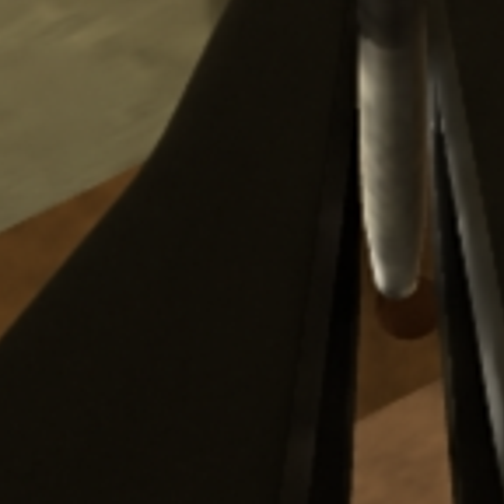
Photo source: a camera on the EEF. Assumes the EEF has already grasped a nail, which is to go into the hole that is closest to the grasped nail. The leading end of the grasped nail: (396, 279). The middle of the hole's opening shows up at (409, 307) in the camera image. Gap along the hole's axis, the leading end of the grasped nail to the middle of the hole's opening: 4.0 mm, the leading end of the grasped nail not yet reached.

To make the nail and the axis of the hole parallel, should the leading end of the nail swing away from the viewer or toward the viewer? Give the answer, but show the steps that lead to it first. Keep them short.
If it were straight, the nail would be seen about 32° from end-on
It's seen about 22° from end-on
Its tail end leans 32 - 22 = 10° toward the viewer, so its leading end points away from the viewer
So: toward

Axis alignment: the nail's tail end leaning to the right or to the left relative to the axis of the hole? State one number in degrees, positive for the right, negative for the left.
6

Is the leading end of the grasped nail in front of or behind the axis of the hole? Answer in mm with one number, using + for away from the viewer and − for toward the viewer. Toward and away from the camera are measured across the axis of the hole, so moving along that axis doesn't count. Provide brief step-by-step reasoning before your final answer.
Leading end at (396, 279), hole at (409, 307)
Gap along the axis ≈ 4.0 mm
Pushed straight in, it lands at (404, 306)
Its miss has a component of 2.2 px away from the viewer
Scale that way ≈ 11.31 px/mm
Offset = 2.2 / 11.31 = 0.2 mm
So: 0.2
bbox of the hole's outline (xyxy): [374, 274, 445, 340]
